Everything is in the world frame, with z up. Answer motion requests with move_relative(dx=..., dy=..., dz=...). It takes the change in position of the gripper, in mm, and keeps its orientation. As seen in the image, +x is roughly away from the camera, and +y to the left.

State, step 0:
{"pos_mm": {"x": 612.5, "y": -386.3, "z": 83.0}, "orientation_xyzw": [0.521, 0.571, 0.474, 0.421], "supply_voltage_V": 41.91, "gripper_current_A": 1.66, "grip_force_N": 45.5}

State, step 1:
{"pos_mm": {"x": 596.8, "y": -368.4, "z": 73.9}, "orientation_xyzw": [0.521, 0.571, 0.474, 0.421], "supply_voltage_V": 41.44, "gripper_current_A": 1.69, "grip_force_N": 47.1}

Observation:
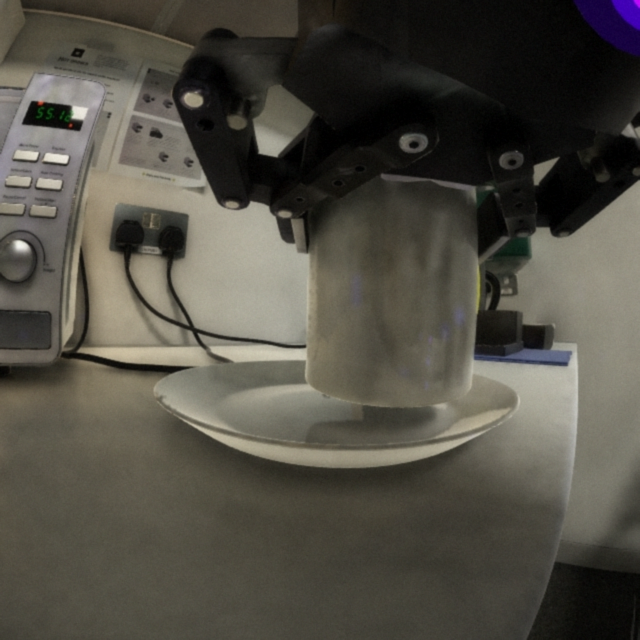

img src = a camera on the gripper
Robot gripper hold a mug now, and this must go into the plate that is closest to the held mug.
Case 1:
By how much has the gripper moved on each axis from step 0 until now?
{"x": -15.7, "y": 17.9, "z": -9.1}
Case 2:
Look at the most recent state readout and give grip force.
47.1 N
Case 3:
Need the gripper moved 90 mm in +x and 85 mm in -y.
move_relative(dx=90.0, dy=-85.0, dz=0.0)
